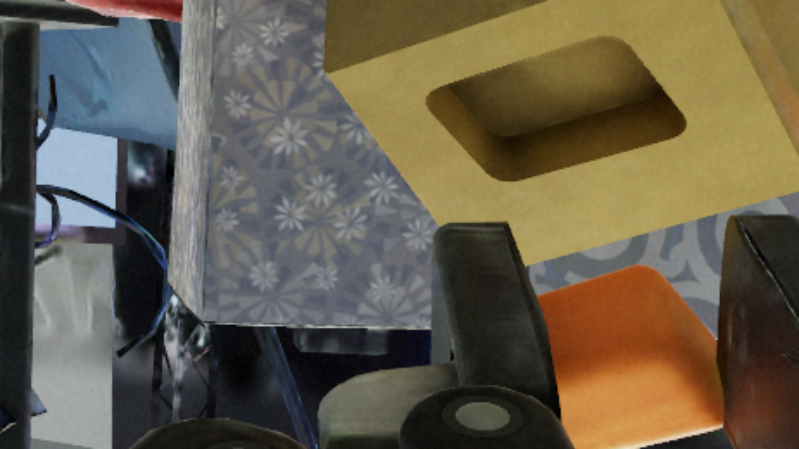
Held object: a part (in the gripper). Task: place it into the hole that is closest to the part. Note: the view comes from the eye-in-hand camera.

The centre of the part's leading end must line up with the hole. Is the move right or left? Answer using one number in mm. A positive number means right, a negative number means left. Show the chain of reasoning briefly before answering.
Leading end at (593, 322), hole at (556, 113)
Gap along the axis ≈ 29.7 mm
Pushed straight in, it lands at (575, 111)
Its miss has a component of 19.1 px right
Scale that way ≈ 8.71 px/mm
Offset = 19.1 / 8.71 = 2.2 mm
=> -2.2
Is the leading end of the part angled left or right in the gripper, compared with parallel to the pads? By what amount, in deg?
4° right
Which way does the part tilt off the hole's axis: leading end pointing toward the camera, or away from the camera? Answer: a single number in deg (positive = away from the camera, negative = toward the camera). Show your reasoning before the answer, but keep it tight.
If it were straight, the part would be seen about 54° from end-on
It's seen about 51° from end-on
Its rear end leans 54 - 51 = 3° toward the camera, so its leading end points away from the camera
=> +3
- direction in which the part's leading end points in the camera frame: [0.06, -0.67, 0.74]
